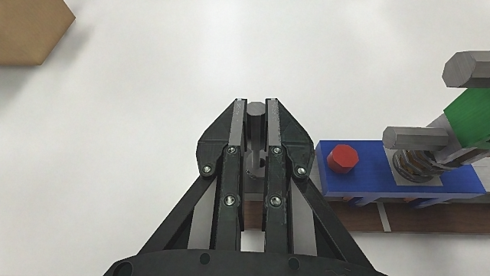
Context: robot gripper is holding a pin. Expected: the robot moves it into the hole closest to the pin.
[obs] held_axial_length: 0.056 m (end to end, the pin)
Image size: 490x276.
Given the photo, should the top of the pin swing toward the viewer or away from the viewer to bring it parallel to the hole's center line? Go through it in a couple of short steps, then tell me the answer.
If it were straight, the pin would be seen about 22° from end-on
It's seen about 39° from end-on
Its top leans 39 - 22 = 17° away from the viewer, so its lower end points toward the viewer
So: toward
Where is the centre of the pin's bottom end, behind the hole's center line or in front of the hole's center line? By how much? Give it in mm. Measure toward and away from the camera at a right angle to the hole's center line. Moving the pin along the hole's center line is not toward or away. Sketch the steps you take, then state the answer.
Lower end at [255, 167], hole at [260, 162]
Gap along the axis ≈ 3.5 mm
Pushed straight in, it lands at [255, 169]
Its miss has a component of 6.5 px toward the viewer
Scale that way ≈ 1.17 px/mm
Offset = 6.5 / 1.17 = 5.6 mm
So: 5.6 mm in front
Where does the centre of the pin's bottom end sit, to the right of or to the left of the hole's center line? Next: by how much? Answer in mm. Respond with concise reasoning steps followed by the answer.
Lower end at [255, 167], hole at [260, 162]
Gap along the axis ≈ 3.5 mm
Pushed straight in, it lands at [255, 169]
Its miss has a component of 4.3 px to the left
Scale that way ≈ 1.25 px/mm
Offset = 4.3 / 1.25 = 3.4 mm
So: 3.4 mm left
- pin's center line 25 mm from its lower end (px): [255, 144]
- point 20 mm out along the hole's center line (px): [261, 151]
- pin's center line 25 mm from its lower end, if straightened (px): [256, 153]
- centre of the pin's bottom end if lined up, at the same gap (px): [260, 161]
